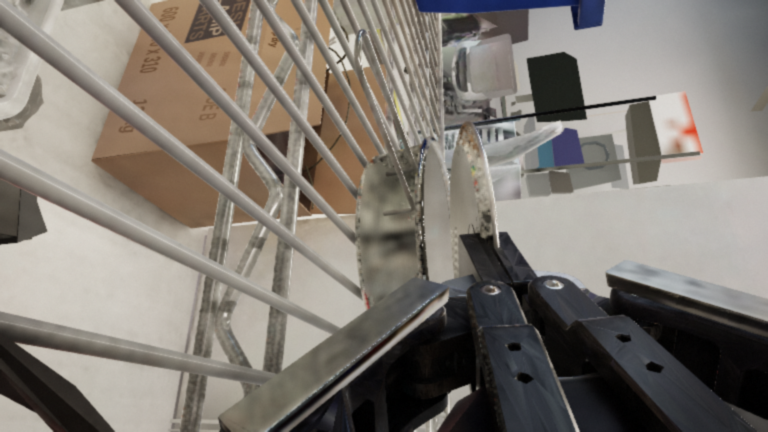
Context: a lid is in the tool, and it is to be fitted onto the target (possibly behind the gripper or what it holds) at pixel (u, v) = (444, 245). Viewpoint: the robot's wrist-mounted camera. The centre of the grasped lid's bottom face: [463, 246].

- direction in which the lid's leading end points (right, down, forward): [-1.00, 0.06, 0.01]
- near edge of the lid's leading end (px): [482, 245]
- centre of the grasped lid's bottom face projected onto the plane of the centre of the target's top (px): [435, 248]
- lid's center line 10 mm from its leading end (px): [488, 244]
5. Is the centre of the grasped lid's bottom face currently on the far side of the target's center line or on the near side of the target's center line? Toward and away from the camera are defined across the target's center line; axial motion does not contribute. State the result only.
near side
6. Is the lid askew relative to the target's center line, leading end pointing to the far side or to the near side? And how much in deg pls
14 deg to the near side
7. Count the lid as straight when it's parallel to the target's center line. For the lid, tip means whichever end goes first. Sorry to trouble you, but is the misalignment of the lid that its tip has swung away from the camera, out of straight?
No
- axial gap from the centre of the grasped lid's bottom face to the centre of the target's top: 11.3 mm
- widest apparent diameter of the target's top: 222 px
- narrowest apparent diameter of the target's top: 33 px
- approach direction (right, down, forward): [-0.96, 0.09, 0.26]
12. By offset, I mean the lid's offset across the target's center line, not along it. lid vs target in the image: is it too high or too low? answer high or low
low
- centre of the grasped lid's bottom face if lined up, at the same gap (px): [469, 243]
